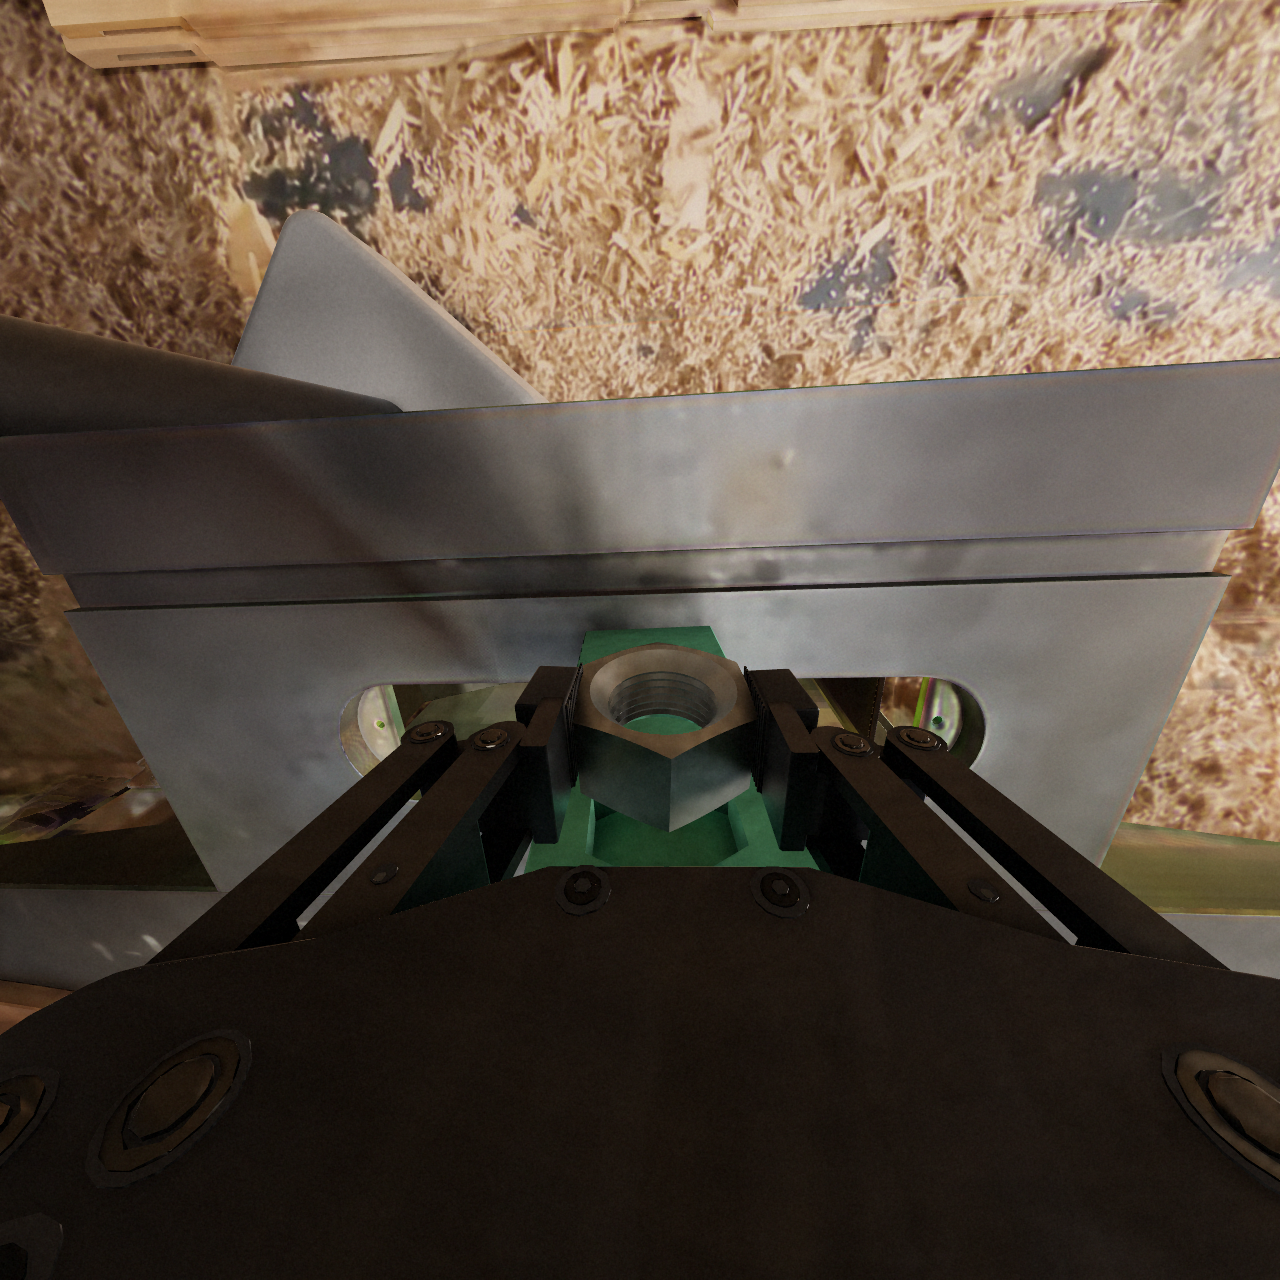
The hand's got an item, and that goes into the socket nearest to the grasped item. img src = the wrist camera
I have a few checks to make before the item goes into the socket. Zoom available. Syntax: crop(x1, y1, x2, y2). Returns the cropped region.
crop(480, 550, 1010, 1080)
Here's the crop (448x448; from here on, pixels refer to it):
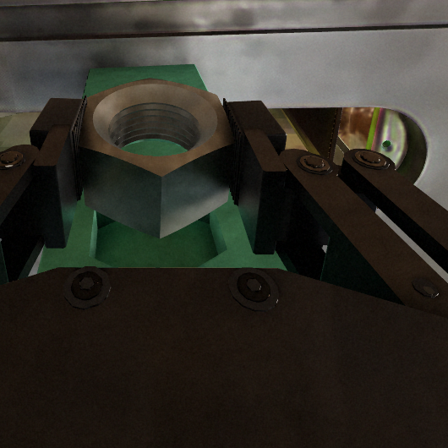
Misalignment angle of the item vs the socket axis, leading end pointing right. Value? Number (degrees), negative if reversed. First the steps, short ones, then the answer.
Leading end at [153, 176]
10 mm back along its center line: [154, 145]
If it were straight, that would be at [152, 142]
The difference has a component of 1.3 px right
At about 4.11 px/mm, that's 1.3 / 4.11 = 0.3 mm
Its tail end leans asin(0.3 / 10) = 2° that way, so its leading end points left
So: -2
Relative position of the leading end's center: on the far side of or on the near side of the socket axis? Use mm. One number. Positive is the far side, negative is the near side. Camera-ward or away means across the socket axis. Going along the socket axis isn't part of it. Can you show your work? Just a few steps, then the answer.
Leading end at [153, 176], socket at [155, 223]
Gap along the axis ≈ 23.8 mm
Pushed straight in, it lands at [155, 247]
Its miss has a component of 23.2 px to the near side
Scale that way ≈ 2.65 px/mm
Offset = 23.2 / 2.65 = 8.8 mm
So: -8.8
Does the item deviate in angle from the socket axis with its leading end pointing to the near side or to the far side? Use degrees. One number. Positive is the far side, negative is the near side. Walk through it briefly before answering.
If it were straight, the item would be seen about 53° from end-on
It's seen about 46° from end-on
Its tail end leans 53 - 46 = 7° to the near side, so its leading end points to the far side
So: 7
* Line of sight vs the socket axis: 47°
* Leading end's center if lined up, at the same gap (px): [153, 156]
